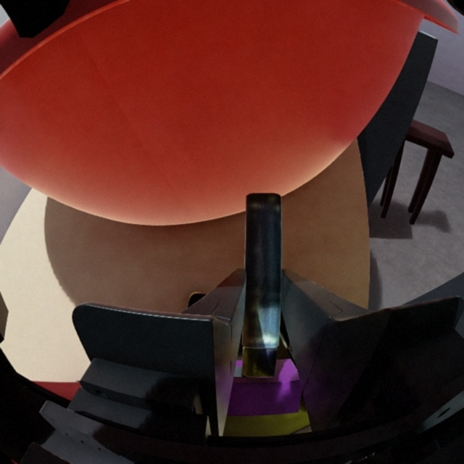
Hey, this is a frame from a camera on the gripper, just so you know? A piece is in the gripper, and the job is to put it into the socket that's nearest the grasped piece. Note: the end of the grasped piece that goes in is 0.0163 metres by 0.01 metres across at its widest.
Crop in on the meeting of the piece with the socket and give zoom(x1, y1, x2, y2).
zoom(180, 260, 340, 420)
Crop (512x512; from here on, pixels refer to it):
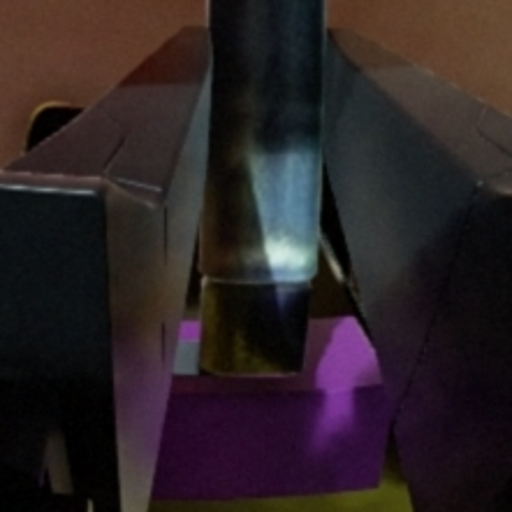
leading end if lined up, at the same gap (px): (209, 337)
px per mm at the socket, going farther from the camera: 2.7

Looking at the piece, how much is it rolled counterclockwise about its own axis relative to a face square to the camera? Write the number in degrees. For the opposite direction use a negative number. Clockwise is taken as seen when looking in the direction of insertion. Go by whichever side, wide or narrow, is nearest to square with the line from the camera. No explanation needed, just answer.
1
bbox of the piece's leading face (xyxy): [197, 351, 304, 380]

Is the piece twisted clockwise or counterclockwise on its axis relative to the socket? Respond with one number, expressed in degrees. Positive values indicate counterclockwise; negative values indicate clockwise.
-7
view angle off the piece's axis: 64°
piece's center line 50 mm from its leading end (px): (265, 52)

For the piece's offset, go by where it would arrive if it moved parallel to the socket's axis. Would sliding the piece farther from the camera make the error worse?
No

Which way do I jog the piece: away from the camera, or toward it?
away
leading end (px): (251, 365)
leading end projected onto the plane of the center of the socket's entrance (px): (250, 387)

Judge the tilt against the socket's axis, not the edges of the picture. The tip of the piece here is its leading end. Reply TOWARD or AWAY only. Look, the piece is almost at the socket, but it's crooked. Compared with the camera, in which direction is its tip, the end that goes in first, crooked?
TOWARD

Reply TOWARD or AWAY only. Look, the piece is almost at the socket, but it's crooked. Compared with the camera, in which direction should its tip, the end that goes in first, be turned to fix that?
AWAY
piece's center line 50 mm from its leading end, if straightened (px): (266, 53)
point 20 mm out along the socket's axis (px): (213, 252)
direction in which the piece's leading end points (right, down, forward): [-0.03, 0.99, -0.16]
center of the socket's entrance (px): (208, 357)

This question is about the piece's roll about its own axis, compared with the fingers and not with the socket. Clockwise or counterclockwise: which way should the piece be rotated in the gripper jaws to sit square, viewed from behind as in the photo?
Counterclockwise

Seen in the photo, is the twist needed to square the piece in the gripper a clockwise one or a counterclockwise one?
It's a counterclockwise twist.
